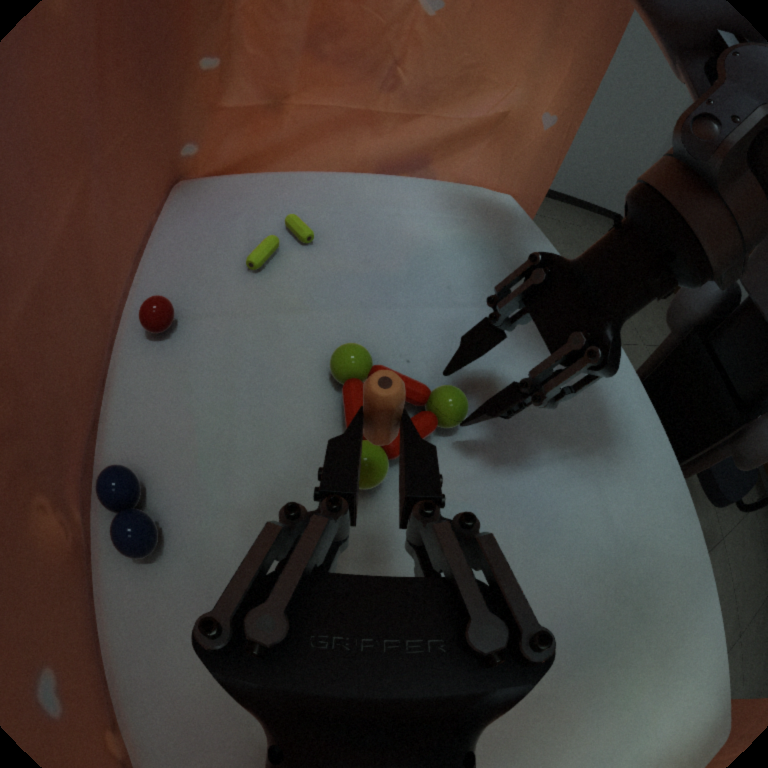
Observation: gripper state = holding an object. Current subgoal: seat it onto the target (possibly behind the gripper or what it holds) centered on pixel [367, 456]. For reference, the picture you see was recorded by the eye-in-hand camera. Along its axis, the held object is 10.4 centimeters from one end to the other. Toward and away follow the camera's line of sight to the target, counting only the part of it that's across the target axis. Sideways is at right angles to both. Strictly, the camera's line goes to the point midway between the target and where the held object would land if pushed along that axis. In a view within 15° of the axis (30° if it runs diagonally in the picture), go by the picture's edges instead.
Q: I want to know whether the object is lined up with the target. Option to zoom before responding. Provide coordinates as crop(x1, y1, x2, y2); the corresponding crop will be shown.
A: crop(340, 390, 440, 490)
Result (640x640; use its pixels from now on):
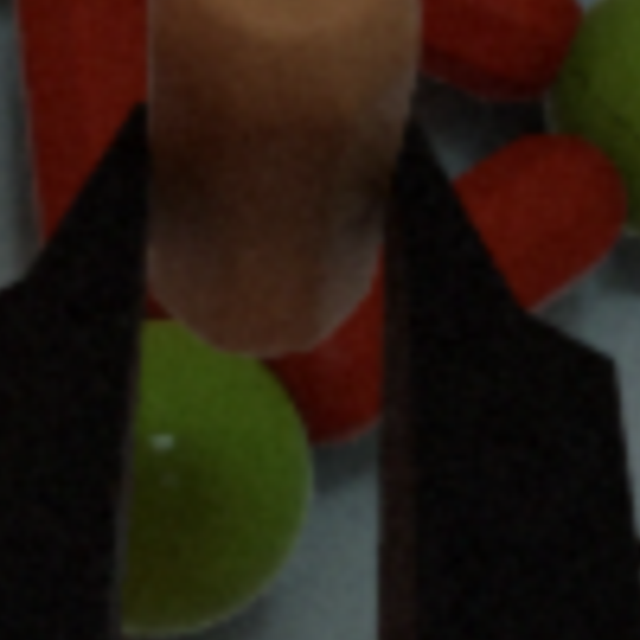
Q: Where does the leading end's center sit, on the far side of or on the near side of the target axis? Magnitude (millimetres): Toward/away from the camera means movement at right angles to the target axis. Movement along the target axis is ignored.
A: 3 mm to the near side
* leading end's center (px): (245, 399)
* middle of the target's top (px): (175, 423)
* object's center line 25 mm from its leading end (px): (255, 290)
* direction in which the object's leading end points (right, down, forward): [-0.05, 0.53, 0.84]
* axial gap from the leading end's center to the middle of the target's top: 20 mm
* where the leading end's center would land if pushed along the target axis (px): (209, 469)
